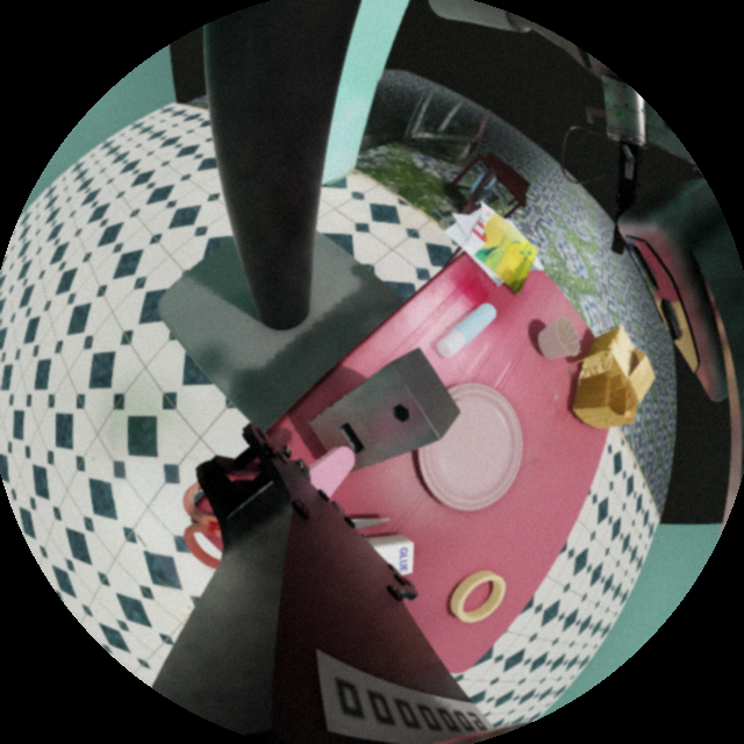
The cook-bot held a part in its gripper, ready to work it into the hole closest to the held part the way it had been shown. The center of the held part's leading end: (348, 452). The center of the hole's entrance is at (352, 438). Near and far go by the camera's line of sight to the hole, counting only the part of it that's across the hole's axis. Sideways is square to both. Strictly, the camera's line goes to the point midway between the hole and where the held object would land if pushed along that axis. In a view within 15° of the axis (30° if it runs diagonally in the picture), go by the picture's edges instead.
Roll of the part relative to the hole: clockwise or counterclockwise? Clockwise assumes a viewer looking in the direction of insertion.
clockwise

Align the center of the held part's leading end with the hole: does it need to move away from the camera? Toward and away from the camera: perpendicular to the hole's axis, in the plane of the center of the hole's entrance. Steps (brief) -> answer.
Leading end at (348, 452), hole at (352, 438)
Gap along the axis ≈ 14.6 mm
Pushed straight in, it lands at (361, 442)
Its miss has a component of 4.7 px towards the camera
Scale that way ≈ 0.84 px/mm
Offset = 4.7 / 0.84 = 5.6 mm
So: yes

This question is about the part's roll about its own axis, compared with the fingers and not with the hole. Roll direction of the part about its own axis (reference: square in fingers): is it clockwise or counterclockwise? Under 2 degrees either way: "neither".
clockwise

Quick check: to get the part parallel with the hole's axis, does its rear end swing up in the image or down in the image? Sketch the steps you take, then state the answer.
Leading end at (348, 452)
30 mm back along its center line: (321, 478)
If it were straight, that would be at (318, 475)
The difference has a component of 4.4 px down in the image
At about 1.59 px/mm, that's 4.4 / 1.59 = 2.8 mm
Its rear end leans asin(2.8 / 30) = 5° that way, so its leading end points up in the image
So: up

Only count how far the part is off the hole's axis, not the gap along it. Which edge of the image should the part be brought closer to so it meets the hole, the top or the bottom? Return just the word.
top
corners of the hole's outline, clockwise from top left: (338, 427), (347, 422), (366, 449), (356, 453)
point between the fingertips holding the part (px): (311, 492)
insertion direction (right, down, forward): [0.57, -0.30, 0.76]
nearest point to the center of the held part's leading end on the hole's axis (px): (339, 448)
